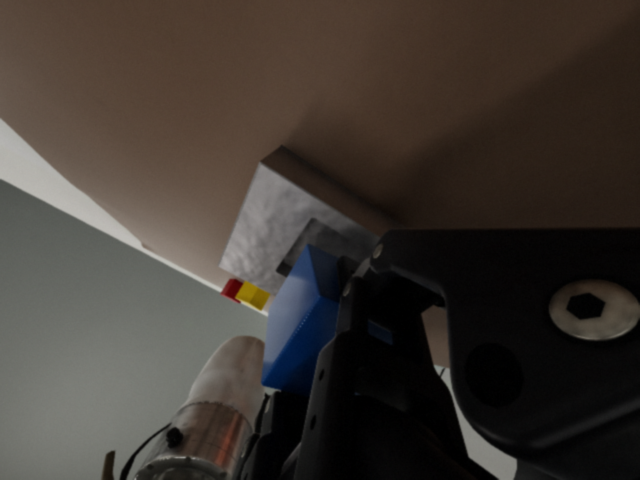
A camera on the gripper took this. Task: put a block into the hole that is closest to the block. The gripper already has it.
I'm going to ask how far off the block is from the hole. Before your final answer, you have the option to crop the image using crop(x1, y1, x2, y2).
crop(190, 130, 430, 370)
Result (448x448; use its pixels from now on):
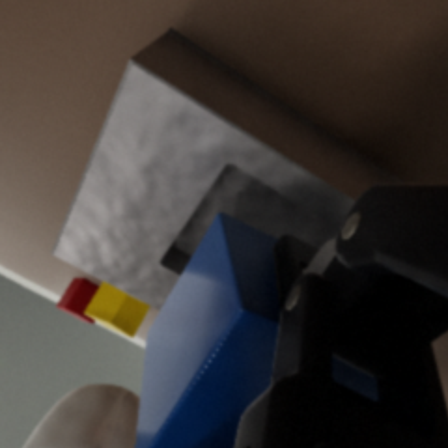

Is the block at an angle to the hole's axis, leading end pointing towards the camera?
no

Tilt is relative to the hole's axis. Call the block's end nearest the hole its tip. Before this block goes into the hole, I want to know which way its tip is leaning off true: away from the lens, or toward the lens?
Away from the lens

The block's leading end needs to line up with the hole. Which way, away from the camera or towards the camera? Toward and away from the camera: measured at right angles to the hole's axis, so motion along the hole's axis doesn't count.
towards

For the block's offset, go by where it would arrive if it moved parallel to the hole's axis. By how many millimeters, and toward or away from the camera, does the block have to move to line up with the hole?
8.4 mm toward the camera.

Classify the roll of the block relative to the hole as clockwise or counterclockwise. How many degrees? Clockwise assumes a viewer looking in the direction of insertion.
0°

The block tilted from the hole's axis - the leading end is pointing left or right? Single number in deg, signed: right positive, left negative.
-16
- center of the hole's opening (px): (256, 256)
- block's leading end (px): (247, 301)
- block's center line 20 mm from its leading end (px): (258, 342)
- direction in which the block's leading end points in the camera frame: [-0.14, -0.37, 0.92]
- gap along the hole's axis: 13.1 mm
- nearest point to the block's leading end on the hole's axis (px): (250, 284)
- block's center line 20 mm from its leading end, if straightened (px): (235, 353)
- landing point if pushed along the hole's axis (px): (253, 273)
